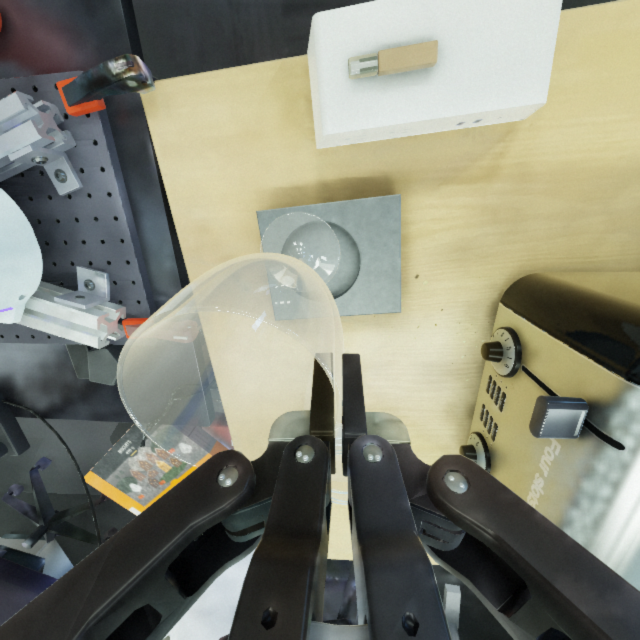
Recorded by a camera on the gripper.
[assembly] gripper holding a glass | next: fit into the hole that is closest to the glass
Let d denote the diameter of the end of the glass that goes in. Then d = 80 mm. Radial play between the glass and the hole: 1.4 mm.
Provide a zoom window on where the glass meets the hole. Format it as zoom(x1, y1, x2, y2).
zoom(70, 80, 450, 460)
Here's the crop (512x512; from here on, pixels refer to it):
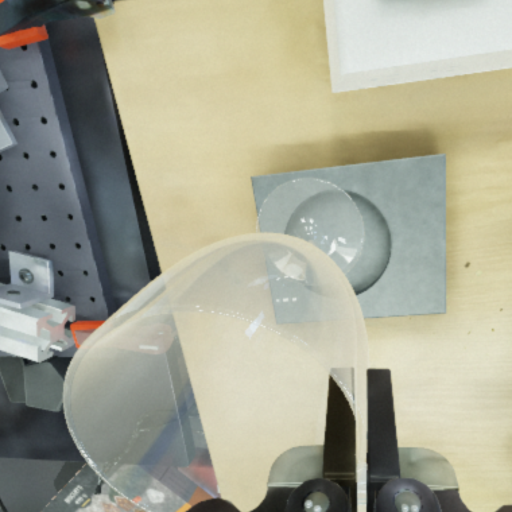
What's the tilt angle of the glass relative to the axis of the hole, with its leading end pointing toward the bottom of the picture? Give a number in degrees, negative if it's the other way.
-6
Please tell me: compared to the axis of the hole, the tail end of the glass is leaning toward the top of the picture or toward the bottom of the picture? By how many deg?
6° down
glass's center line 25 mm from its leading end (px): (305, 244)
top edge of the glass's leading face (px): (307, 177)
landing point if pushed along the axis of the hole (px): (311, 233)
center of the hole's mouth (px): (336, 246)
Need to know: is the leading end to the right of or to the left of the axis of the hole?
left
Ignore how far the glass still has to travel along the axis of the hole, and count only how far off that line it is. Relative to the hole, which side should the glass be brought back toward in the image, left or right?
Right
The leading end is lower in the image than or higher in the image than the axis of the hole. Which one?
higher
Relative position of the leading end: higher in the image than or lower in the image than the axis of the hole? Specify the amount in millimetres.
10 mm higher
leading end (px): (310, 234)
